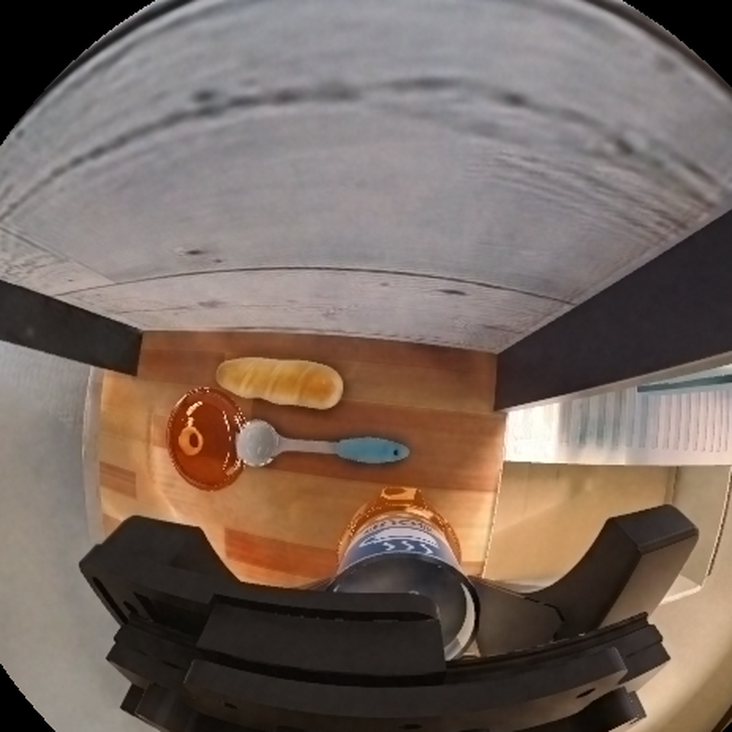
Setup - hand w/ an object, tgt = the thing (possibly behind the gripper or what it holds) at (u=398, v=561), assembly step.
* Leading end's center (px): (398, 558)
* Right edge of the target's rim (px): (458, 558)
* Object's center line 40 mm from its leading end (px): (399, 585)
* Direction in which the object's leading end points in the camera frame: [0.02, 0.11, 0.99]
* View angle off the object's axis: 21°
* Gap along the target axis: 8.3 mm
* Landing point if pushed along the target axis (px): (398, 553)
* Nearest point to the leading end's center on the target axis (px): (398, 567)
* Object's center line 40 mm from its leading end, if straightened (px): (399, 590)
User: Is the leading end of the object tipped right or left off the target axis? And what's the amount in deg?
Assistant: 0°
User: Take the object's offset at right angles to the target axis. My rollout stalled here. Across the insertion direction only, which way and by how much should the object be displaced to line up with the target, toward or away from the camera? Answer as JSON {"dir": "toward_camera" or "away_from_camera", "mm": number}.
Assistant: {"dir": "away_from_camera", "mm": 6.2}
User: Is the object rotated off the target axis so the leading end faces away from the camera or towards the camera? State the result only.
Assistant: Away
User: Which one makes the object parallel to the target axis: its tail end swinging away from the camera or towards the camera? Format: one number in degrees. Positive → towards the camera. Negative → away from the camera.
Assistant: -4
